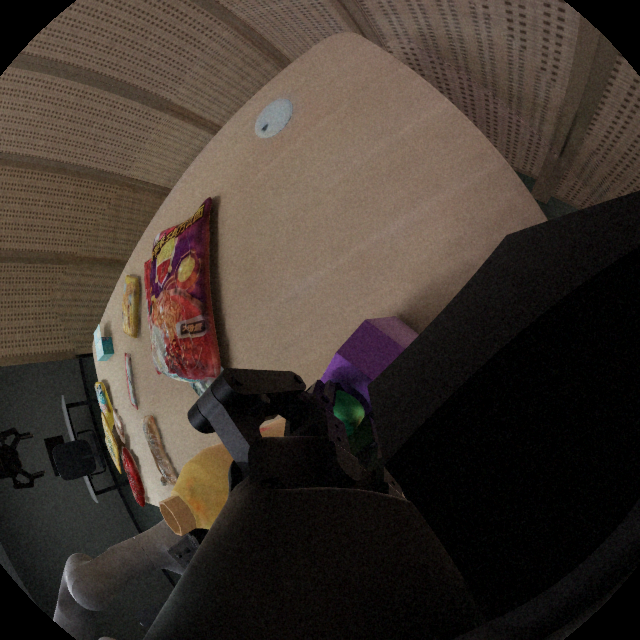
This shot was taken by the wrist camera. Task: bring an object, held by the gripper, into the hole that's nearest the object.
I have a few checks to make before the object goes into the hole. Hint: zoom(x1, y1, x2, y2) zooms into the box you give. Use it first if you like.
zoom(290, 350, 390, 450)
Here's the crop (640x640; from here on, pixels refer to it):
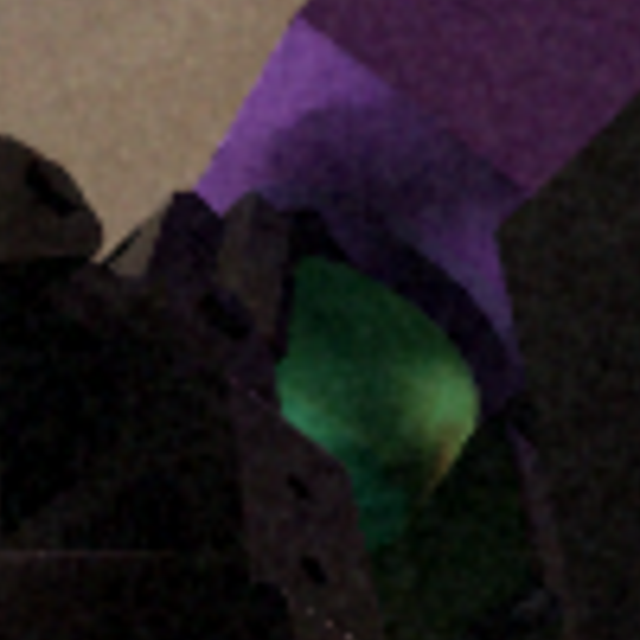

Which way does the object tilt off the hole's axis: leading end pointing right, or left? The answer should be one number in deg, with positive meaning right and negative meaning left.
-3

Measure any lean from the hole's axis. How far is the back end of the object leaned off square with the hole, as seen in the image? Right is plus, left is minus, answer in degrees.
3°

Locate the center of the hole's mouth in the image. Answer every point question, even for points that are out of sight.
(375, 322)

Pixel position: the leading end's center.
(352, 350)

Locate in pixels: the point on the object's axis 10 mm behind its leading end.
(308, 418)

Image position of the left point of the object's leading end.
(233, 271)

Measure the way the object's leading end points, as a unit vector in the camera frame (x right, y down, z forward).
[0.52, -0.55, 0.65]

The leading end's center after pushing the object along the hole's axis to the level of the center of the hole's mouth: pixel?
(375, 321)
